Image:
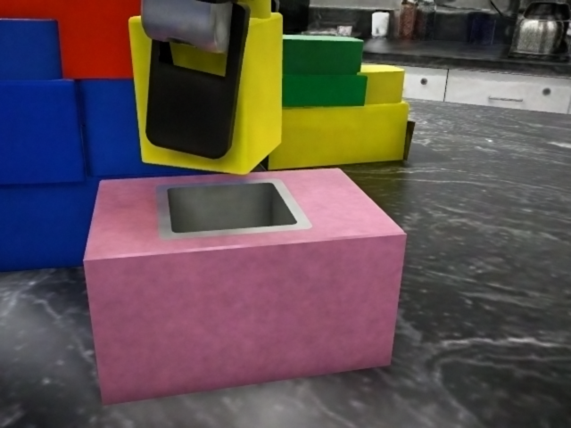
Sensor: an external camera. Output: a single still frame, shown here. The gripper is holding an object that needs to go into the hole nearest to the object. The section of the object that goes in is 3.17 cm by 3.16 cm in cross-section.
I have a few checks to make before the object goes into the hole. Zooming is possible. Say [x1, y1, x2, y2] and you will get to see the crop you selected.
[60, 30, 380, 350]
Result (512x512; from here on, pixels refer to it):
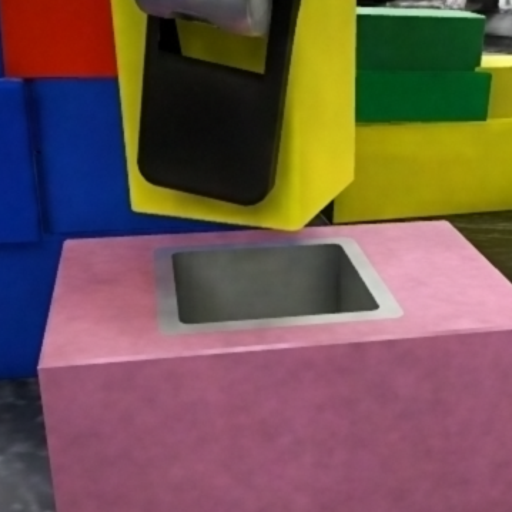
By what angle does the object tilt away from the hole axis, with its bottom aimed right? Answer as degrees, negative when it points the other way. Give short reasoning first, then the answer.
Bottom at (248, 193)
20 mm back along its center line: (244, 84)
If it were straight, that would be at (246, 83)
The difference has a component of 2.0 px left
At about 5.76 px/mm, that's 2.0 / 5.76 = 0.3 mm
Its top leans asin(0.3 / 20) = 1° that way, so its bottom points right
Answer: 1
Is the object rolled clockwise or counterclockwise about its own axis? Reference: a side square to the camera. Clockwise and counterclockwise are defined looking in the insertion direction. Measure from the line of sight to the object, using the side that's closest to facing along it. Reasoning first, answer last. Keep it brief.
Across its bottom, its midline runs from (171, 185) to (329, 203)
Square to the camera, that would run from (161, 196) to (334, 191)
So it's rolled about 25° clockwise
Answer: clockwise
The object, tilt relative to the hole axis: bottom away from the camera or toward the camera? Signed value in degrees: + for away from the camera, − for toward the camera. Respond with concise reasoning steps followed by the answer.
If it were straight, the object would be seen about 73° from end-on
It's seen about 72° from end-on
Its top leans 73 - 72 = 1° toward the camera, so its bottom points away from the camera
Answer: 1
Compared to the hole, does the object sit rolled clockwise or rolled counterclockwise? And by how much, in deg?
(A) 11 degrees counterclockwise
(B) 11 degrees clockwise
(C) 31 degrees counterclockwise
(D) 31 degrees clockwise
D
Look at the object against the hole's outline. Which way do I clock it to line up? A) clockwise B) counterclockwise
B
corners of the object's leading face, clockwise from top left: (127, 211), (209, 162), (356, 178), (298, 232)
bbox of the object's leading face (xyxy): [127, 162, 356, 232]
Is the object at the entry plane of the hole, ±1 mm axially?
no
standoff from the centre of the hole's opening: 17.0 mm
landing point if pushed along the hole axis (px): (250, 279)
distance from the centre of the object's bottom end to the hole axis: 3.5 mm
